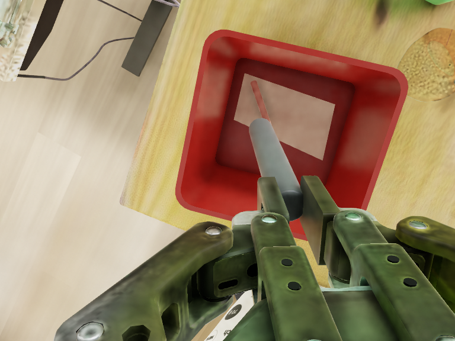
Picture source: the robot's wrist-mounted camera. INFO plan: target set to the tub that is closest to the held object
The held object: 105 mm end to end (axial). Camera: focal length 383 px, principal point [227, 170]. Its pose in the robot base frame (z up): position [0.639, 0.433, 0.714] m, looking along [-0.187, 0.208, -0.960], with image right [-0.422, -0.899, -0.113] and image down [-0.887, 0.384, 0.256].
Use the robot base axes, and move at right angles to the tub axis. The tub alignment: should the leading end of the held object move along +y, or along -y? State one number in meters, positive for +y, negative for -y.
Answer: -0.009
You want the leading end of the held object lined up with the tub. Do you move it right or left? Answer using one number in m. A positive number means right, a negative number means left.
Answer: 0.016
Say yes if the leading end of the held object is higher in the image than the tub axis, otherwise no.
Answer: yes
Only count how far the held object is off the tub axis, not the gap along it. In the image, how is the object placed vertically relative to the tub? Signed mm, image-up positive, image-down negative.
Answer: +12 mm
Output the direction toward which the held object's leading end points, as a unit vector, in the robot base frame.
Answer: [0.22, 0.06, -0.97]
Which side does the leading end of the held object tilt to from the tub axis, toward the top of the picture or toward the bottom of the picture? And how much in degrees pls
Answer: 10° up
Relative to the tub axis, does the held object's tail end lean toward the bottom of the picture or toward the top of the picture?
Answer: down
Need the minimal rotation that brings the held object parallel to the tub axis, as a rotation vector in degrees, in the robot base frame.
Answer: [-4, 13, 0]
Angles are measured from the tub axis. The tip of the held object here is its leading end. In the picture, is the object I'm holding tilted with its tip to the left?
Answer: Yes
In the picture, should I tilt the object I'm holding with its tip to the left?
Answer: No
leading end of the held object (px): [260, 128]
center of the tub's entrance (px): [282, 144]
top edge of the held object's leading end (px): [260, 117]
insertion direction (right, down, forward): [0.11, -0.26, 0.96]
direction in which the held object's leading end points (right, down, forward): [-0.04, -0.42, 0.91]
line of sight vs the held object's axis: 20°
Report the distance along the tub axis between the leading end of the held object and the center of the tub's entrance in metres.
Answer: Can't tell exactly from nearly end-on: roughly 0.000 to 0.028 m. A side view would settle it.
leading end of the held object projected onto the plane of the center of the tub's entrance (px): [260, 127]
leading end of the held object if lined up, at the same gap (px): [283, 145]
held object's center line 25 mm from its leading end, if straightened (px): [258, 134]
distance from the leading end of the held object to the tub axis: 0.020 m
